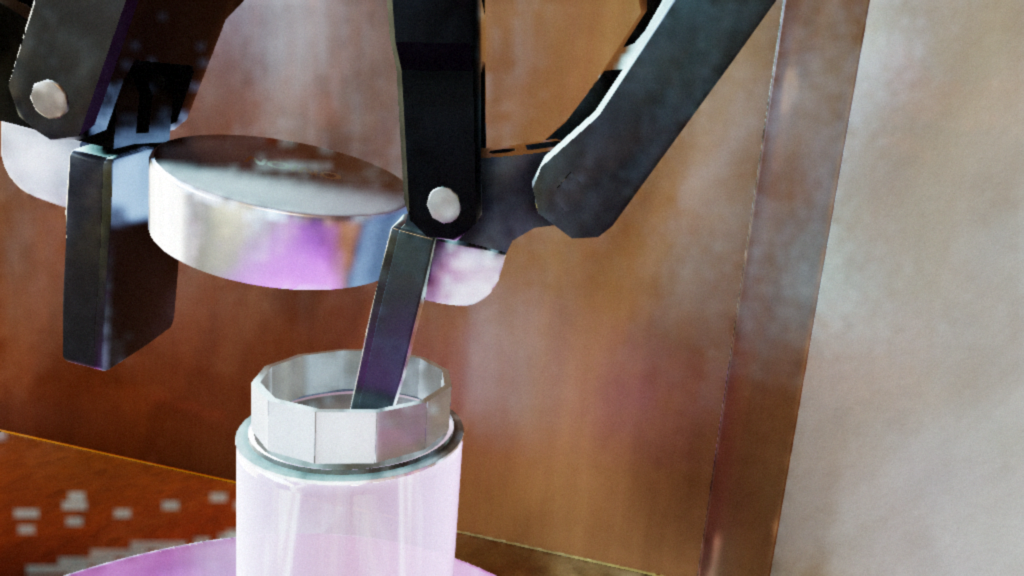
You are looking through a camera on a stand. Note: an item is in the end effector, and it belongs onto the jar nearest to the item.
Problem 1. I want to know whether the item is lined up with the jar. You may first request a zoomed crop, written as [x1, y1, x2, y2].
[0, 20, 550, 570]
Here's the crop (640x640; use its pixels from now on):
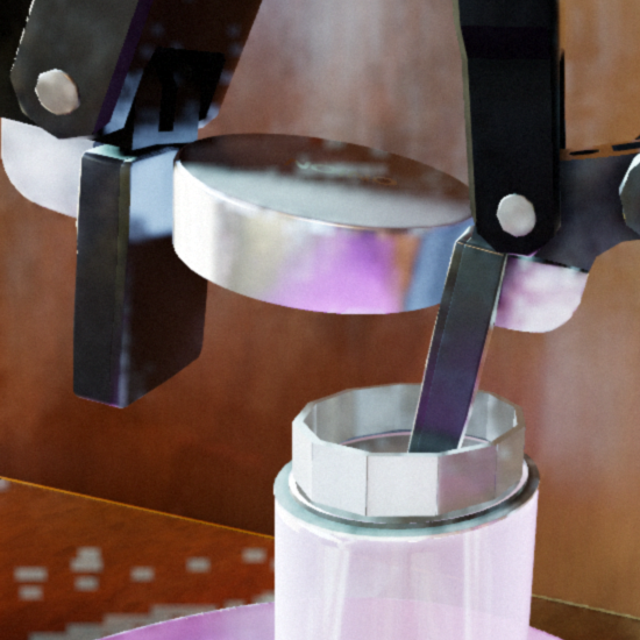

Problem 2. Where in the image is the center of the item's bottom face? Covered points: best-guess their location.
(334, 250)

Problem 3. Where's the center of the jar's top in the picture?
(414, 413)

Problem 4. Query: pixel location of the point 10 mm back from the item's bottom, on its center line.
(341, 191)

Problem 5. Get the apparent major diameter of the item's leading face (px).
299

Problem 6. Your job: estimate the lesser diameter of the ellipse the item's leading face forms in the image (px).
107

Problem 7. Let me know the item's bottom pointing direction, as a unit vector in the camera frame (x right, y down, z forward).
[-0.26, 0.88, 0.39]

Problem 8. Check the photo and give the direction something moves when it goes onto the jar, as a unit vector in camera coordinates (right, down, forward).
[-0.08, 0.98, 0.17]

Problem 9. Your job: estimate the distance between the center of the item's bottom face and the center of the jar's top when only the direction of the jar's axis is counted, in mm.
26.7

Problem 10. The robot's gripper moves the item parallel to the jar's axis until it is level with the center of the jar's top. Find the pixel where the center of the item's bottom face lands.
(332, 410)

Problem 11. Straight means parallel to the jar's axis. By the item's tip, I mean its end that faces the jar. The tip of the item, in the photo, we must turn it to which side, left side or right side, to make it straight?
right

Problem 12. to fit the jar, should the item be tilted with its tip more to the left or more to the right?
right

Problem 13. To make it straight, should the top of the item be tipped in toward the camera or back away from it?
It should be tipped 17 degrees back away from the camera.

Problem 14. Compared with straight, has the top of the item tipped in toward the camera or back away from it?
It has tipped 17 degrees in toward the camera.
